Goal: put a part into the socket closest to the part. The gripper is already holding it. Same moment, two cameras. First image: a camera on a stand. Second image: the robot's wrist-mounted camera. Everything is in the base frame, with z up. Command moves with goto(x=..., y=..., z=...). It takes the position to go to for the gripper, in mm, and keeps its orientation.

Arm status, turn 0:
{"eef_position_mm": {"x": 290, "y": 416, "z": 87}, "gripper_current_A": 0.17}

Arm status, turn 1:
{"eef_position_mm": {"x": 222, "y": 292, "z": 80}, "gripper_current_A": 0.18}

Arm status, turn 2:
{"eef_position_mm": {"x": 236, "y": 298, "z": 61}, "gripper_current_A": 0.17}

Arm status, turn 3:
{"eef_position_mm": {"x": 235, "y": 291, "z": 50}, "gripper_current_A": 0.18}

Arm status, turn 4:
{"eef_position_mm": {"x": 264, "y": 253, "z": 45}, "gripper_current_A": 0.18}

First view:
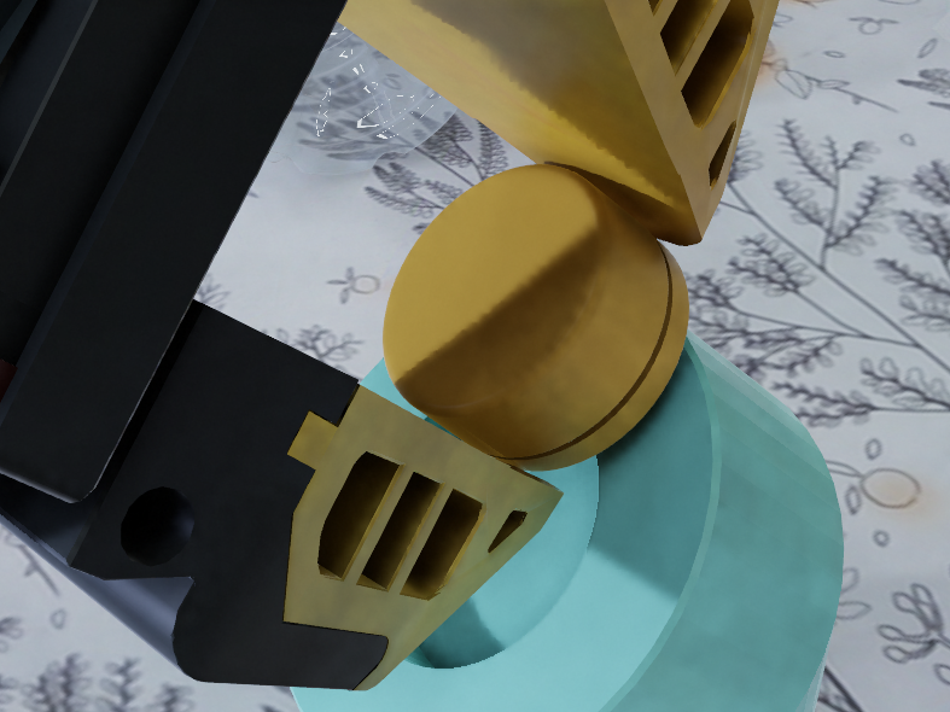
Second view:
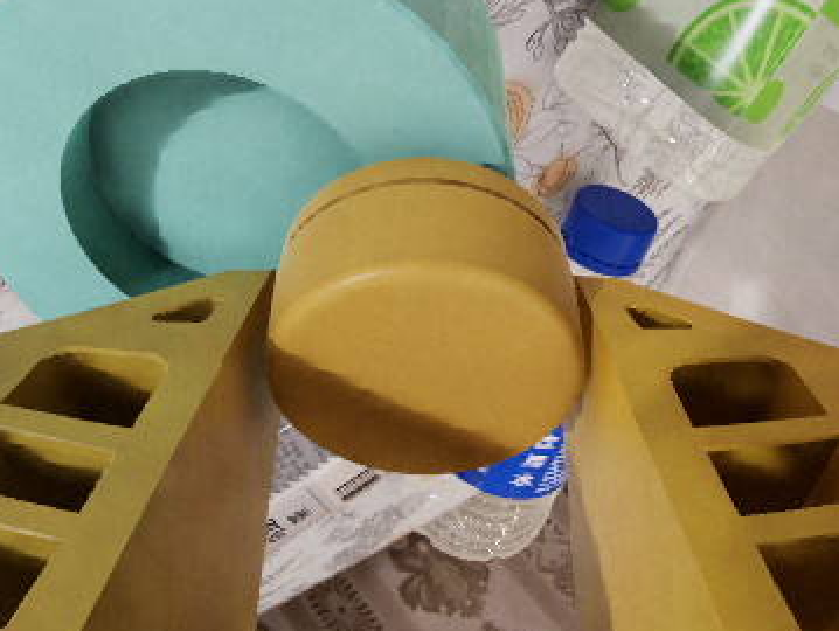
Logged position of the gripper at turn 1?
{"x": 222, "y": 292, "z": 80}
